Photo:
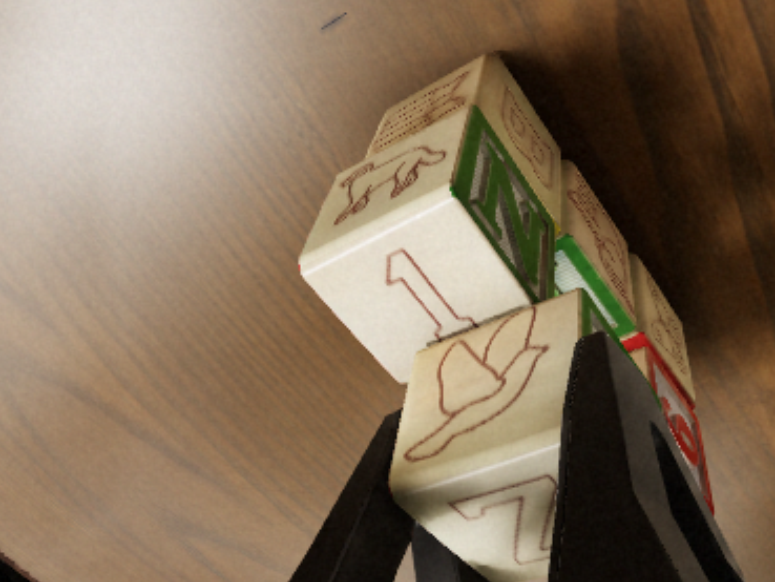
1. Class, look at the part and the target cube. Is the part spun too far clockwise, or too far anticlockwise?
clockwise
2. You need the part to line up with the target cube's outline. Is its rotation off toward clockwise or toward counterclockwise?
It's off toward clockwise.
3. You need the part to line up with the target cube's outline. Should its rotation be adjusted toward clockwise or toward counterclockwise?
It should be adjusted toward counterclockwise.
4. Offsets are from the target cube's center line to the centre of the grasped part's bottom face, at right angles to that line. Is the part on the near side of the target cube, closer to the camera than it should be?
Yes
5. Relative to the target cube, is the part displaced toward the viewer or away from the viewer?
Toward the viewer
